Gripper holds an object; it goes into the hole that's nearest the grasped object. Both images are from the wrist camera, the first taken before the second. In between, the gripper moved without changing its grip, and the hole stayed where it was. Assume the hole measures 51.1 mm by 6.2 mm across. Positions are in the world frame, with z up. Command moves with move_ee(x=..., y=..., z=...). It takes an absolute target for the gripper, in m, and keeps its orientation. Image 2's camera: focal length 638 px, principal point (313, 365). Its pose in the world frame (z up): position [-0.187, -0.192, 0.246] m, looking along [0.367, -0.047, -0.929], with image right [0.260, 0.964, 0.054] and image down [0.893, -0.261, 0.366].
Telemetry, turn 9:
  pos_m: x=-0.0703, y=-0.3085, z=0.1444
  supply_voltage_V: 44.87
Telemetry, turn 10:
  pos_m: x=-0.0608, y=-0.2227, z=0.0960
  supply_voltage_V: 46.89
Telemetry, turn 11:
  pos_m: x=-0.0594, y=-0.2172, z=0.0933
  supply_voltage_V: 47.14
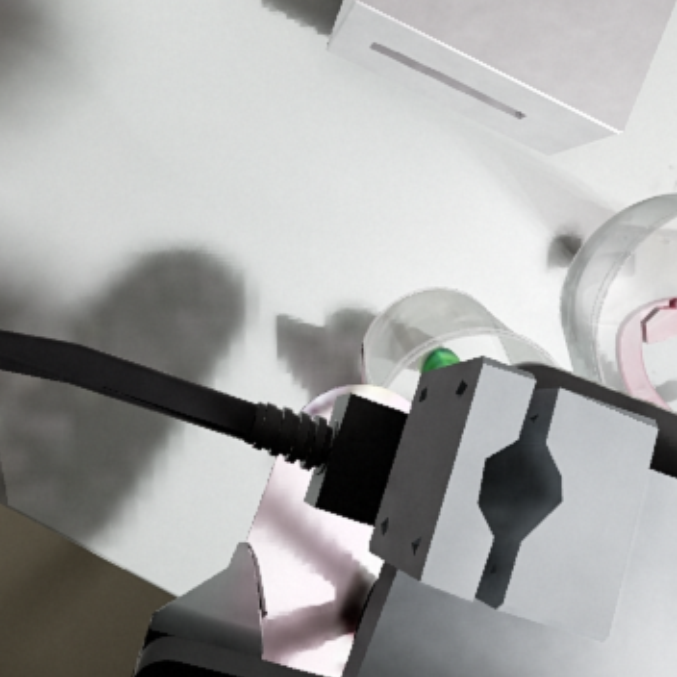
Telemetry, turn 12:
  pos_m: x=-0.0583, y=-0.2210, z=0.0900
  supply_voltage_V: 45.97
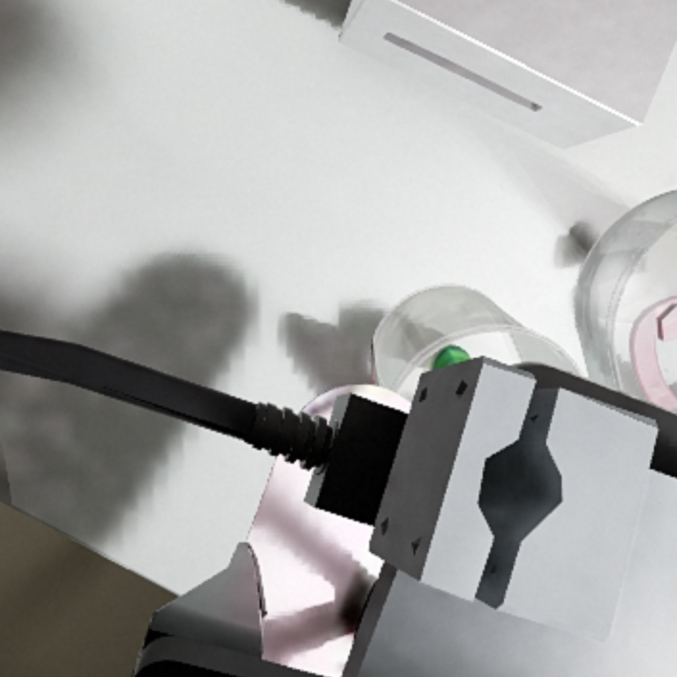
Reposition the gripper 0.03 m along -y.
move_ee(x=-0.0583, y=-0.2510, z=0.0900)

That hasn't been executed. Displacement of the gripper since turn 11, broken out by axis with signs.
x=0.0011, y=-0.0038, z=-0.0033
